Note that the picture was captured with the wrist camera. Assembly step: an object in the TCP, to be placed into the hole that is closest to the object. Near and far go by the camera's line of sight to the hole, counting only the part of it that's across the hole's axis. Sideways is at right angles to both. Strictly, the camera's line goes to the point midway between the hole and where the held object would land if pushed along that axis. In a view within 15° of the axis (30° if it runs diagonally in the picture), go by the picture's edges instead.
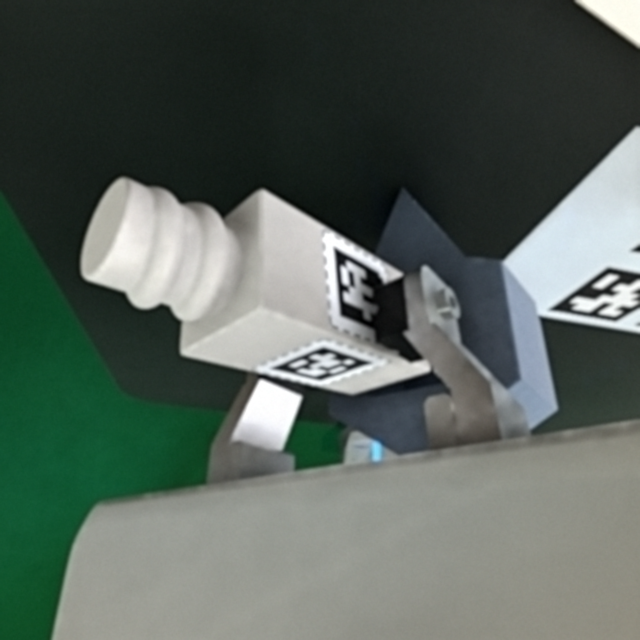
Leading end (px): [383, 338]
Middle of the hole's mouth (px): [407, 342]
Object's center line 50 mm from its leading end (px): [262, 290]
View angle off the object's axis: 39 deg
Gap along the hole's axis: 12.0 mm
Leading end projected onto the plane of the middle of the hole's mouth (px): [403, 351]

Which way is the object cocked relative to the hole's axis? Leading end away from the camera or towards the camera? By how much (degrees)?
Away, 4 deg

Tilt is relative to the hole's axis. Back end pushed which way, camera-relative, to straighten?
Away from the camera.

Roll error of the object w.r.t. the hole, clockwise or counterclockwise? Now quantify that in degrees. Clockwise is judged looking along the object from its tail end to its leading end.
Counterclockwise, 3 deg

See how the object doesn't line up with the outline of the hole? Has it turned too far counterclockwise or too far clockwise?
counterclockwise

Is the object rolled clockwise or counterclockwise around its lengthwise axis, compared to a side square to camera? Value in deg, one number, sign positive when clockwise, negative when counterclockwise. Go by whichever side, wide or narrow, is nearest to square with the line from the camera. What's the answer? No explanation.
-36
